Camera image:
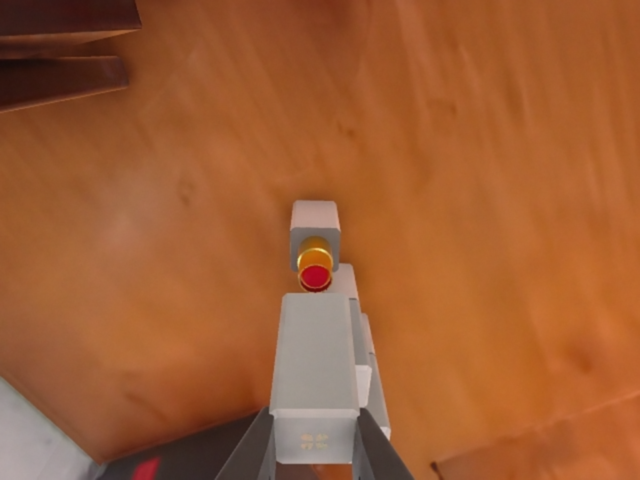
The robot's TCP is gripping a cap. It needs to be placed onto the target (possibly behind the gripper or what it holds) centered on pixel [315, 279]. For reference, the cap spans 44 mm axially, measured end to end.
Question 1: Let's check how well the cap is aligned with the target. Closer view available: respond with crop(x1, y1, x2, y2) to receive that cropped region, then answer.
crop(210, 210, 430, 430)
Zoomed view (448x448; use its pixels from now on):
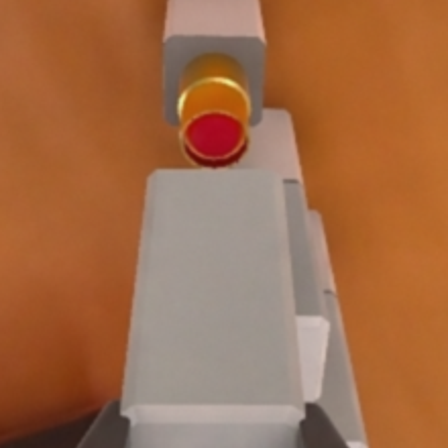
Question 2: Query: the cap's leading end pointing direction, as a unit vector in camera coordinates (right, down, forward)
[0.00, -0.52, 0.85]
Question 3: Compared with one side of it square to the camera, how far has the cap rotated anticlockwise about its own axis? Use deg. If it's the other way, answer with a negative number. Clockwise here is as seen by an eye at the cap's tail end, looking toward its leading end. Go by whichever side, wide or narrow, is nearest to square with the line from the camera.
0
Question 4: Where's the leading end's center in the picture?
(215, 220)
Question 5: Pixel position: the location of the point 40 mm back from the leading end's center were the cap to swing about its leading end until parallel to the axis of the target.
(218, 419)
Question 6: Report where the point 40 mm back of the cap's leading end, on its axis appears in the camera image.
(212, 442)
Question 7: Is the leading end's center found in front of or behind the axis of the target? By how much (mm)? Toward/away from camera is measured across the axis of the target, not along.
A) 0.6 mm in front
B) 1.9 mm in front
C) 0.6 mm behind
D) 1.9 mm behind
D
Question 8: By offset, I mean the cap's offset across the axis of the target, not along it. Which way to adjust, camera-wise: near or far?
Near.
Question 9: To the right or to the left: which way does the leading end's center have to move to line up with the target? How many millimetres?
right, 0.2 mm
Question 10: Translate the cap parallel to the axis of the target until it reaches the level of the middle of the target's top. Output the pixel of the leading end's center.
(214, 149)
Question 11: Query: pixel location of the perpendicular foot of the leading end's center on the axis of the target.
(216, 210)
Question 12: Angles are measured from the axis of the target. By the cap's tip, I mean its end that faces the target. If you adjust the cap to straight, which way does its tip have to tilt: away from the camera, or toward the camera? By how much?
Away from the camera, 6 degrees
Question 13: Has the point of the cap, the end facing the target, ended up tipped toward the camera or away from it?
Toward the camera
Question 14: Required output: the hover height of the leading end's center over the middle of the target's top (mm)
21.9 mm
